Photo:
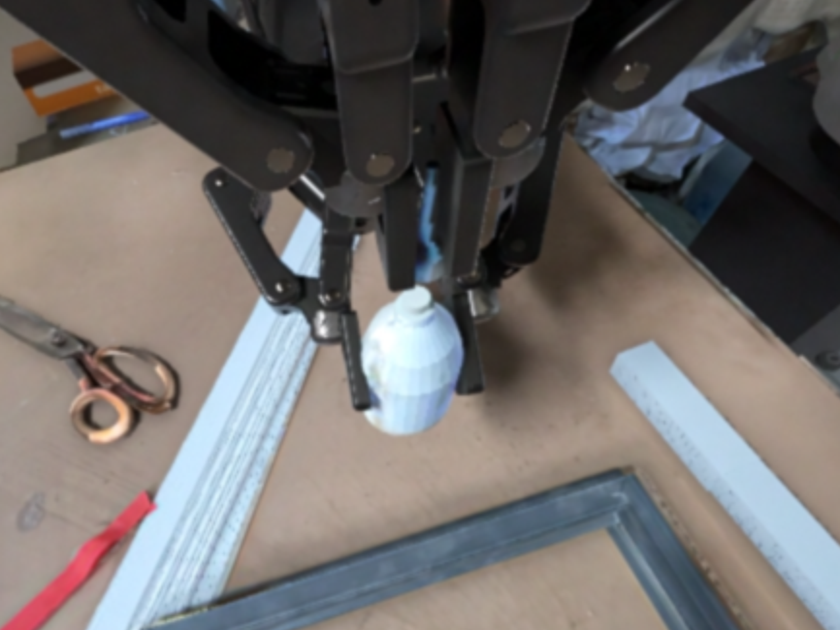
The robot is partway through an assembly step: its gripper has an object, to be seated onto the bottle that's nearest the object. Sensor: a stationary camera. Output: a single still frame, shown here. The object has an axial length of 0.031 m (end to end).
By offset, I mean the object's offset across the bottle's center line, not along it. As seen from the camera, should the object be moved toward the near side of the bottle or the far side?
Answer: far
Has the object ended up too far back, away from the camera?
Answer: No
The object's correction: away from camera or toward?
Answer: Away from the camera.
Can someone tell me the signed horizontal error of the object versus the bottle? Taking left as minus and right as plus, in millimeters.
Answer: +1.2 mm
